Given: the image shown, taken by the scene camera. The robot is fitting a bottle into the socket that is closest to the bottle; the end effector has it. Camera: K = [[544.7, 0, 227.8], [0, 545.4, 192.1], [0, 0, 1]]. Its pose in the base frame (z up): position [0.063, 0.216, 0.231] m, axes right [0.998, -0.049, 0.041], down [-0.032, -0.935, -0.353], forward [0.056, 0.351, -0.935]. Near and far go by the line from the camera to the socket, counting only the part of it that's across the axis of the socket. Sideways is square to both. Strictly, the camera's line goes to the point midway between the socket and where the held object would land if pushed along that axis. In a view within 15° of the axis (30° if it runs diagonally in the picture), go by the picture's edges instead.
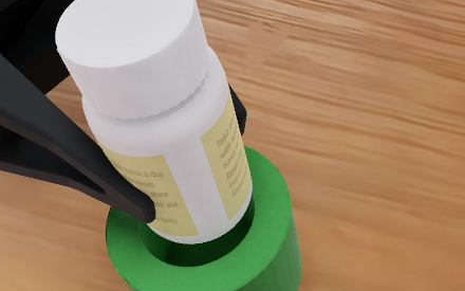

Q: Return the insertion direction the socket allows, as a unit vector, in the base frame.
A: [0.22, -0.25, -0.94]

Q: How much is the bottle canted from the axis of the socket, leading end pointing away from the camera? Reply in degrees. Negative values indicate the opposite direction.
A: +1

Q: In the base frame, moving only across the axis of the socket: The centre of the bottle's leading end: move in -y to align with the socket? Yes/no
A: Yes

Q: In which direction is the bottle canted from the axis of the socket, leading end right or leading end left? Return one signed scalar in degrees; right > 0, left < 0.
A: -1

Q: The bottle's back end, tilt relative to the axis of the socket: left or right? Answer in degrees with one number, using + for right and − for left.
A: +1

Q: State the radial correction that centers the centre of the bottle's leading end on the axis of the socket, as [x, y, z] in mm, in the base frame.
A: [-1.3, -4.5, 0.9]

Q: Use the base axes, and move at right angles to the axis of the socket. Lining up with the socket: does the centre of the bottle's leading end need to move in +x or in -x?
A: -x

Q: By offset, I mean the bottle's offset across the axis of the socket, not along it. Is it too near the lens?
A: No

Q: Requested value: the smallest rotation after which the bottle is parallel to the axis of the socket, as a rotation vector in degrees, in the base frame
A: [-1, -1, 0]

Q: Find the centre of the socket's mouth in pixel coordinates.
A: (195, 212)

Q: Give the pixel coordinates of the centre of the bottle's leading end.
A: (198, 198)

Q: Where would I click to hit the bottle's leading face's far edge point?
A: (181, 160)

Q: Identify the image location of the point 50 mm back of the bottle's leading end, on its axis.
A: (155, 93)

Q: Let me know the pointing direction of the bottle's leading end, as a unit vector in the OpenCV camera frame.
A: [0.18, 0.55, 0.81]

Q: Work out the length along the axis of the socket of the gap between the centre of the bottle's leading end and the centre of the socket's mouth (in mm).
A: 1.5 mm

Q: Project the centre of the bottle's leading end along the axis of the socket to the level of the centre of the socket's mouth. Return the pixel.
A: (199, 200)

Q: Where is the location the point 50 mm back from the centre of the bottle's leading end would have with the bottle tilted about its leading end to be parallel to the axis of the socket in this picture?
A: (152, 92)
